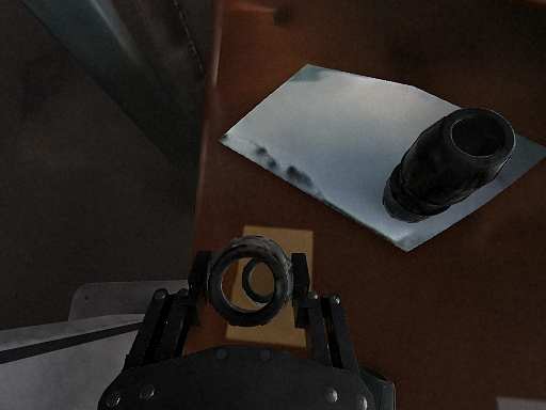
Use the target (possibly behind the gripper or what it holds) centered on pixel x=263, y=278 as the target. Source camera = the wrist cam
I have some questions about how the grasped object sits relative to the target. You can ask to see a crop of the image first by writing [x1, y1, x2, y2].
[190, 220, 320, 350]
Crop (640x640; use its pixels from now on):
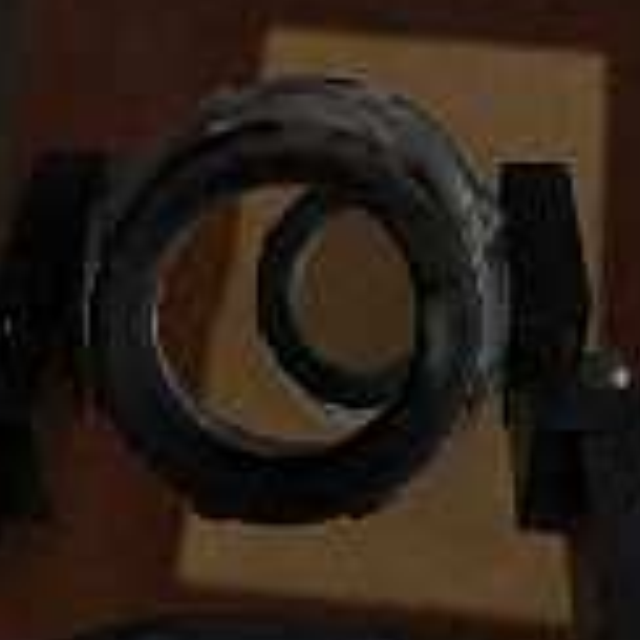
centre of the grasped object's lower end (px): (309, 269)
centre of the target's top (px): (364, 287)
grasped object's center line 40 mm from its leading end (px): (289, 312)
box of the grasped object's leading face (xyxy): [117, 77, 500, 471]
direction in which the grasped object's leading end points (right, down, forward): [-0.03, 0.16, 0.99]

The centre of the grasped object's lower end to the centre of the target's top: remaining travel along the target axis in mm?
Hard to tell when looking along the axis: about 23 to 45 mm. A side view would settle it.
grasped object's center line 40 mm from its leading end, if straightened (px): (220, 250)
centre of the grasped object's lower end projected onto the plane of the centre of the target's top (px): (364, 282)

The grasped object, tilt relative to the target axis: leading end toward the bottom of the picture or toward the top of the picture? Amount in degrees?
up, 7.9°

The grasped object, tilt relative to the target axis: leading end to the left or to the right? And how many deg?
left, 9.3°

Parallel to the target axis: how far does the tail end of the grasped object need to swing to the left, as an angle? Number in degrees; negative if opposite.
9.3
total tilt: 12.3°
